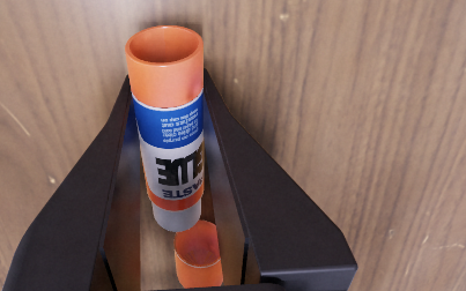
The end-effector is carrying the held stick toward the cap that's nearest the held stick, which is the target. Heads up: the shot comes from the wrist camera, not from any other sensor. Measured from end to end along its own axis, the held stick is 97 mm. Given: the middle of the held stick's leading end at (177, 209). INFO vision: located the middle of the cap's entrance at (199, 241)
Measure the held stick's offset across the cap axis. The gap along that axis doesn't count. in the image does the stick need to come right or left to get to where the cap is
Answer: right
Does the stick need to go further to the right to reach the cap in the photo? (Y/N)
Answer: Y
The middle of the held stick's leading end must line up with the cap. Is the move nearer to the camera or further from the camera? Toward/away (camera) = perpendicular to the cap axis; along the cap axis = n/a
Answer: nearer
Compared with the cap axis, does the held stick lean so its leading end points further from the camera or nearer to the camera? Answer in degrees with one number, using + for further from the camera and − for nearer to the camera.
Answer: 8
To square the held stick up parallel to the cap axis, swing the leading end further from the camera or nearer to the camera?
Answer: nearer
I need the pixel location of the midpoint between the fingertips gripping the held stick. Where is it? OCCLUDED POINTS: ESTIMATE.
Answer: (170, 82)
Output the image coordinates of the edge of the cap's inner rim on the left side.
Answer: (175, 242)
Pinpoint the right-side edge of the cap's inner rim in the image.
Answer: (223, 240)
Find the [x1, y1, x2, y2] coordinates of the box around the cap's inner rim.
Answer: [175, 221, 223, 264]
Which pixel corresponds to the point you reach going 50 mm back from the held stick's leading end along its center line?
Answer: (171, 139)
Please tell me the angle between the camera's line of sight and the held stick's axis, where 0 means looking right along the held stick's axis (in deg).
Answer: 33°
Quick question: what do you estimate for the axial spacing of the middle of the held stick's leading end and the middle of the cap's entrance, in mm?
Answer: 23.1 mm
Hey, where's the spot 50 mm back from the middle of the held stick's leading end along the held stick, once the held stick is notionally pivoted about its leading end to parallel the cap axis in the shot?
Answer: (171, 128)
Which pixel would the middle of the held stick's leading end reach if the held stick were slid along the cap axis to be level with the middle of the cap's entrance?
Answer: (179, 239)
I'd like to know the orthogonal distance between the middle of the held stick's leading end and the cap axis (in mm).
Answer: 10.8 mm
